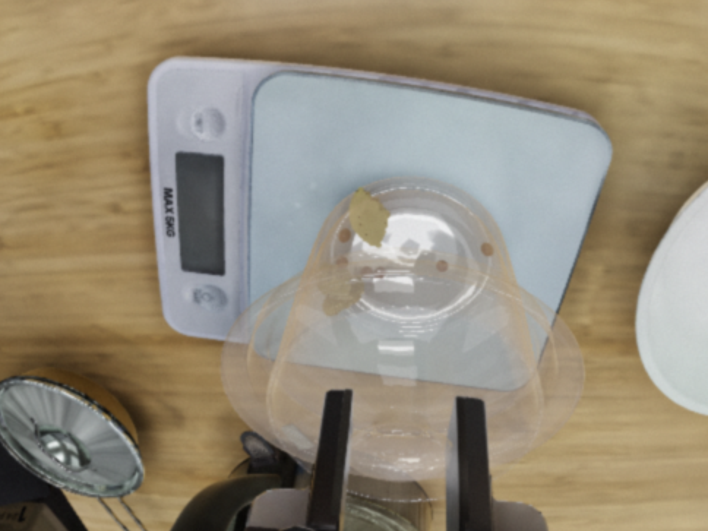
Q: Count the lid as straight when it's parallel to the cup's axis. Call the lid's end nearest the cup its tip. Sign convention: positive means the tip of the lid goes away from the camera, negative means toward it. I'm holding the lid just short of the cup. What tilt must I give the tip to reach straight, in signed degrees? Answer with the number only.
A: 13
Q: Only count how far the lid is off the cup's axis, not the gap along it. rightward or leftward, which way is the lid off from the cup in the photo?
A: leftward
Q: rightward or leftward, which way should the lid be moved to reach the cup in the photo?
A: rightward
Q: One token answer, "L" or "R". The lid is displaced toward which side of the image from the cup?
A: L
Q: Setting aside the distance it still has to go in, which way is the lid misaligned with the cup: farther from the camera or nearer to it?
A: Nearer
